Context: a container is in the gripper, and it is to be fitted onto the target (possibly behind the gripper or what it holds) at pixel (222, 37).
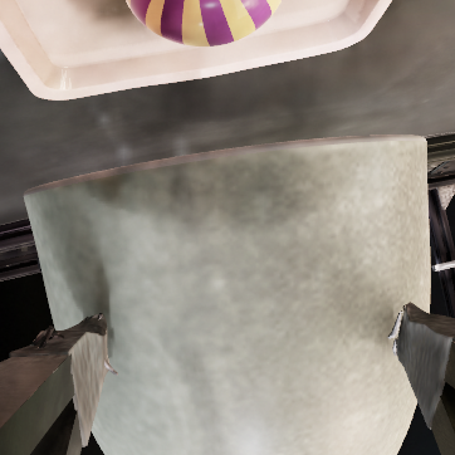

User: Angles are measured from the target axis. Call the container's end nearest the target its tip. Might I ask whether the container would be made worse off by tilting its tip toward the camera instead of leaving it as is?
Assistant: Yes

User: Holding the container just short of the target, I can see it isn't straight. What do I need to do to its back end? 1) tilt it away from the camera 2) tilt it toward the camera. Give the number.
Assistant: 2

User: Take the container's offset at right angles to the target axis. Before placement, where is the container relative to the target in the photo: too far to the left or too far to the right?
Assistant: It's too far to the left.

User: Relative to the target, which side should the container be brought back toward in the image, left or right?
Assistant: Right

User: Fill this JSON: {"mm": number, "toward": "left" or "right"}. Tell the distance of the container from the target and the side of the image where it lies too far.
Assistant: {"mm": 8.1, "toward": "left"}

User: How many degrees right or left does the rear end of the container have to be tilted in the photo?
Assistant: 6° right.

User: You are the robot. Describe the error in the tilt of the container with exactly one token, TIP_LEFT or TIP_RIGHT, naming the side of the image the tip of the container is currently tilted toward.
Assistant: TIP_RIGHT

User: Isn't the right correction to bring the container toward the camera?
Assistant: Yes

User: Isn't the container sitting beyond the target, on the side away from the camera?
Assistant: Yes
